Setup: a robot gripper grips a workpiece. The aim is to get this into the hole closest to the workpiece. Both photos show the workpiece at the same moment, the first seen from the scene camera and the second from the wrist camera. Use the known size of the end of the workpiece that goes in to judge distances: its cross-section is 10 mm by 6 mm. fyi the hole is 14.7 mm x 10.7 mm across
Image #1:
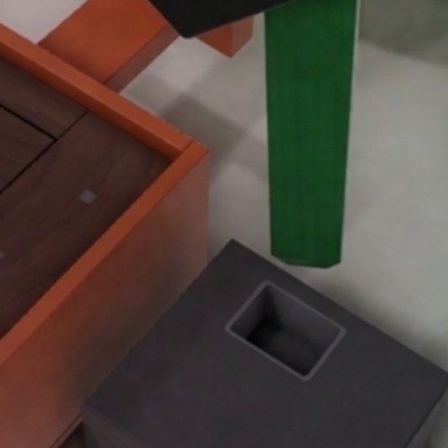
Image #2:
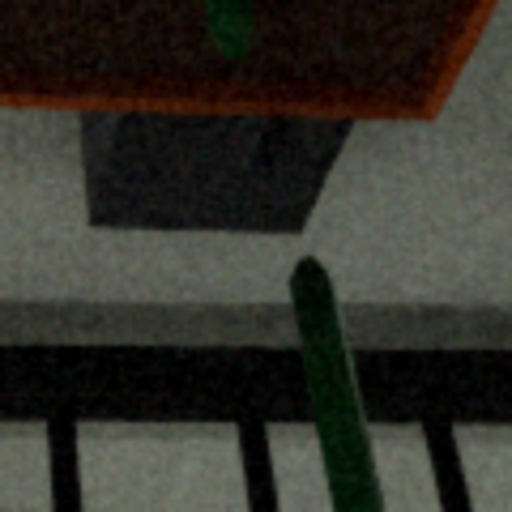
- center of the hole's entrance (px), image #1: [286, 329]
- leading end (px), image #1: [308, 261]
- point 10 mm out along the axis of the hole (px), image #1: [290, 298]
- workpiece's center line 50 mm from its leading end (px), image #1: [312, 13]
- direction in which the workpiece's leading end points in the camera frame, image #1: [-0.14, 0.53, 0.84]
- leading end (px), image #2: [309, 267]
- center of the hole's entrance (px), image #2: [290, 141]
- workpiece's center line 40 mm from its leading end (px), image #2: [357, 500]
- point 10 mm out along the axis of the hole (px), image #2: [299, 191]
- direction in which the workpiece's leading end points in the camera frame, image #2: [-0.02, -0.75, 0.66]
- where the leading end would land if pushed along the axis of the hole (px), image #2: [286, 149]
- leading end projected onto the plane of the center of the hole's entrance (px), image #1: [296, 336]
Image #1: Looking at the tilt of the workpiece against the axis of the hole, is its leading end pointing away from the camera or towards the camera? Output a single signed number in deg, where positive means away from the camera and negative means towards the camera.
-1
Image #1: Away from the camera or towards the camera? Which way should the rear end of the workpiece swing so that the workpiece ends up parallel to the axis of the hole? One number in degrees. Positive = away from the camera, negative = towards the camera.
-1
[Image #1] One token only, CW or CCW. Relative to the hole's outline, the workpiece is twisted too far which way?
CCW
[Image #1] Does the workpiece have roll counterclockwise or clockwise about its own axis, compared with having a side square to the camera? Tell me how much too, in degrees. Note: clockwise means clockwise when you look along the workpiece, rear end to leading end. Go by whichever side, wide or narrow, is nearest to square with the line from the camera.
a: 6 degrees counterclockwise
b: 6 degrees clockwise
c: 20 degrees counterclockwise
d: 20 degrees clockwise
b
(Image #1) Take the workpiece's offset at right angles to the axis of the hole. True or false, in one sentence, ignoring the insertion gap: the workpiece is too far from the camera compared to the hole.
False, it is not too far from the camera.
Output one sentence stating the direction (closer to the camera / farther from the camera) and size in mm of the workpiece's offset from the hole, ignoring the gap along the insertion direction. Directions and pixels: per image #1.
The workpiece is 1.0 mm closer to the camera.
